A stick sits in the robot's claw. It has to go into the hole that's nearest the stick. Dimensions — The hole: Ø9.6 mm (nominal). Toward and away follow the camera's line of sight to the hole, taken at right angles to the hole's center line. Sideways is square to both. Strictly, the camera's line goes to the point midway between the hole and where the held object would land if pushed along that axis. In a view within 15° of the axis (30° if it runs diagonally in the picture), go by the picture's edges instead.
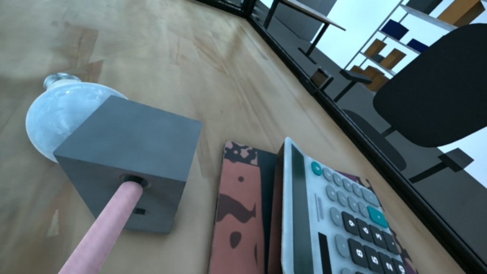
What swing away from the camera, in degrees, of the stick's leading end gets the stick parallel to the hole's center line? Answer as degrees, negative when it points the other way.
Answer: -8

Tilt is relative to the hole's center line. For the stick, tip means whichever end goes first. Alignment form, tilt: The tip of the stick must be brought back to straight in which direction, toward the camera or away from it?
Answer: The tip must be brought back 8° toward the camera.

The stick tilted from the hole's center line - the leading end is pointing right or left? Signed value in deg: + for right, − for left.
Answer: 5

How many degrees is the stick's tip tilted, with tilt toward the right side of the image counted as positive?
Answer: 5°

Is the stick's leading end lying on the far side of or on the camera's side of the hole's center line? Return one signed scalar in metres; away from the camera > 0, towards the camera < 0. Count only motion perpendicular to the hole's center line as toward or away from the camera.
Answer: 0.000
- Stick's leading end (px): [133, 185]
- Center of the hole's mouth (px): [136, 181]
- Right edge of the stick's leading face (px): [144, 189]
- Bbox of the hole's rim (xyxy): [122, 175, 149, 187]
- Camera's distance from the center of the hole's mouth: 8.2 cm
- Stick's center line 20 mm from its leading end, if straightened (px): [103, 245]
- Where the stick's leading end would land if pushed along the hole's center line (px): [135, 182]
